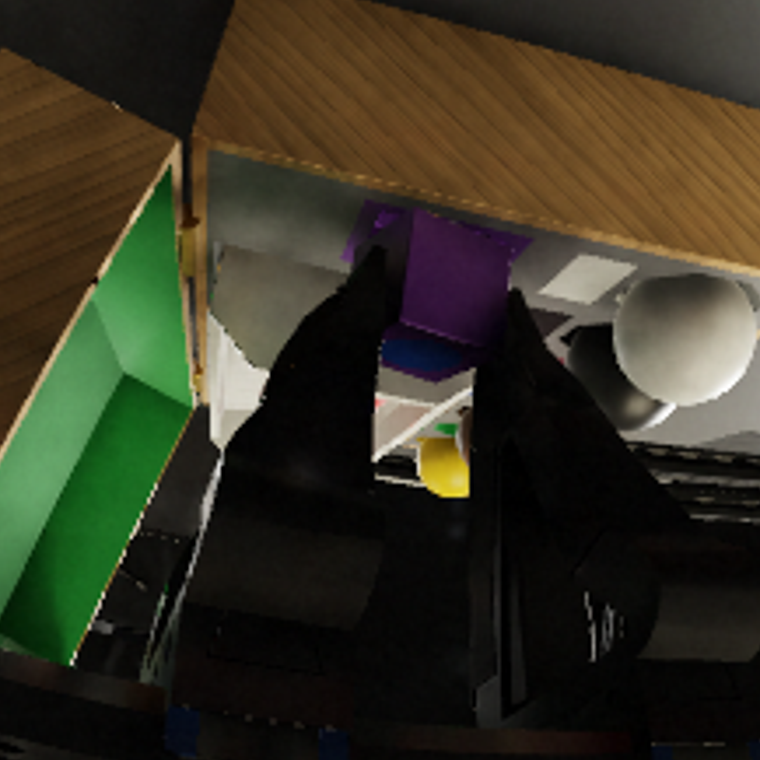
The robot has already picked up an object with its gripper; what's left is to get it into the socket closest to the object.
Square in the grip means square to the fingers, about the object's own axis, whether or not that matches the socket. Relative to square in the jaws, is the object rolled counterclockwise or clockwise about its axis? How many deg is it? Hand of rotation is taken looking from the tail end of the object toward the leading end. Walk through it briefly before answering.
Across its leading end, its midline runs from x=382, y=226 to x=479, y=265
Square in the fingers, that would run from x=377, y=230 to x=484, y=261
So it's rolled about 11° clockwise
So: Clockwise, 11°
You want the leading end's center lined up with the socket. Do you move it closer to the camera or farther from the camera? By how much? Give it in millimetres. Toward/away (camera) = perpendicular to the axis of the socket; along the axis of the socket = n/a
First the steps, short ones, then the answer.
Leading end at x=432, y=246, socket at x=431, y=250
Gap along the axis ≈ 2.0 mm
Pushed straight in, it lands at x=433, y=237
Its miss has a component of 13.4 px closer to the camera
Scale that way ≈ 2.04 px/mm
Offset = 13.4 / 2.04 = 6.6 mm
So: Farther, 6.6 mm
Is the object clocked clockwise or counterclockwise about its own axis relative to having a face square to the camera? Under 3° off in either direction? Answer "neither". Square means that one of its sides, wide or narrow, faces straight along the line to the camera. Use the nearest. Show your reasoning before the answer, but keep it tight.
Across its leading end, its midline runs from x=382, y=226 to x=479, y=265
Square to the camera, that would run from x=374, y=239 to x=490, y=253
So it's rolled about 30° clockwise
So: Clockwise
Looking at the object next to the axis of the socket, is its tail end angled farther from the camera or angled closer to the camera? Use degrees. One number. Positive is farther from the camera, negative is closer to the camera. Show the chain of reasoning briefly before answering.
If it were straight, the object would be seen about 67° from end-on
It's seen about 62° from end-on
Its tail end leans 67 - 62 = 5° closer to the camera, so its leading end points farther from the camera
So: -5
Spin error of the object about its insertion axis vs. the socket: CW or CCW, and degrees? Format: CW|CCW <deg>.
CW 18
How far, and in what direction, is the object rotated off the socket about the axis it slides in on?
18 degrees clockwise
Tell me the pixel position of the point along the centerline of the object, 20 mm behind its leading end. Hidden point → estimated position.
x=420, y=344
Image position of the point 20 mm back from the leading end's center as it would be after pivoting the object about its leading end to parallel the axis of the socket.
x=416, y=347
